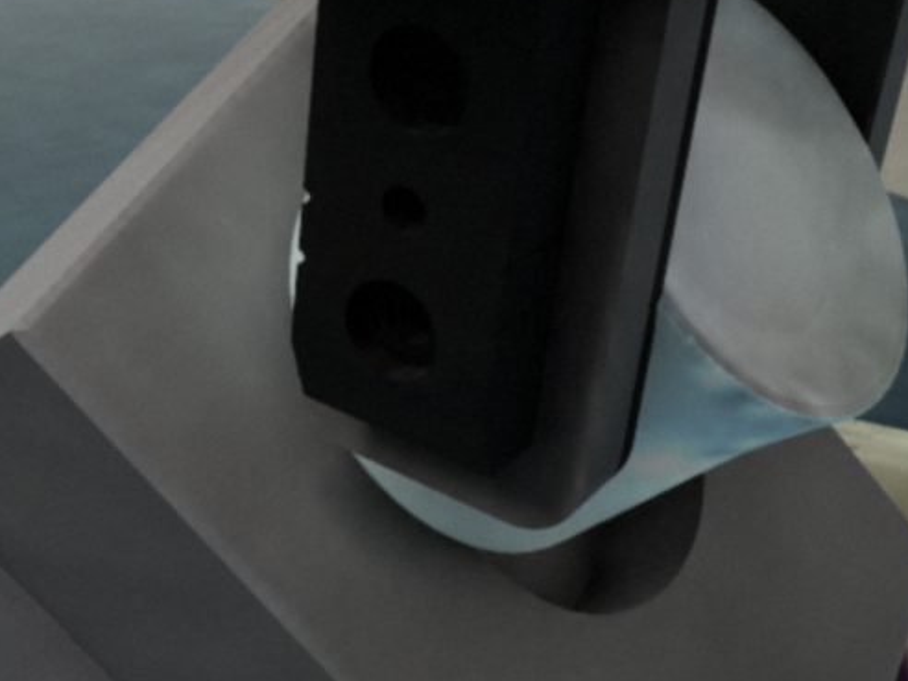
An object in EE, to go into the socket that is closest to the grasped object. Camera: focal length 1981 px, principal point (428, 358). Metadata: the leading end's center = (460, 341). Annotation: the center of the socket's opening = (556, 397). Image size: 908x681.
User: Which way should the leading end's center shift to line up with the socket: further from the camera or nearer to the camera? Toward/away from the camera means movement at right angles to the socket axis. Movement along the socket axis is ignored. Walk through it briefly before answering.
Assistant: Leading end at (460, 341), socket at (556, 397)
Gap along the axis ≈ 0.3 mm
Pushed straight in, it lands at (457, 343)
Its miss has a component of 64.2 px nearer to the camera
Scale that way ≈ 8.04 px/mm
Offset = 64.2 / 8.04 = 8.0 mm
Answer: Further
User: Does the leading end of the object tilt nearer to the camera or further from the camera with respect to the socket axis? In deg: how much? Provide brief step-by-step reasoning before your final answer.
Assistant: Leading end at (460, 341)
20 mm back along its center line: (650, 239)
If it were straight, that would be at (651, 244)
The difference has a component of 1.4 px further from the camera
At about 7.99 px/mm, that's 1.4 / 7.99 = 0.2 mm
Its rear end leans asin(0.2 / 20) = 1° that way, so its leading end points nearer to the camera
Answer: Nearer, 1°
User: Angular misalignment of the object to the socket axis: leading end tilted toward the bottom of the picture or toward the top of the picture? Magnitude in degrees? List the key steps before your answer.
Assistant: Leading end at (460, 341)
20 mm back along its center line: (650, 239)
If it were straight, that would be at (651, 244)
The difference has a component of 4.1 px toward the top of the picture
At about 14.07 px/mm, that's 4.1 / 14.07 = 0.3 mm
Its rear end leans asin(0.3 / 20) = 1° that way, so its leading end points toward the bottom of the picture
Answer: Down, 1°
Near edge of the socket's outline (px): (421, 468)
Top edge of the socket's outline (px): (458, 198)
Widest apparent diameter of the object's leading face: 444 px
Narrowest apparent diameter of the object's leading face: 286 px
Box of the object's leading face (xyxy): [286, 140, 614, 553]
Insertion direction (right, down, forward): [-0.67, 0.34, 0.66]
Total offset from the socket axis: 10.8 mm
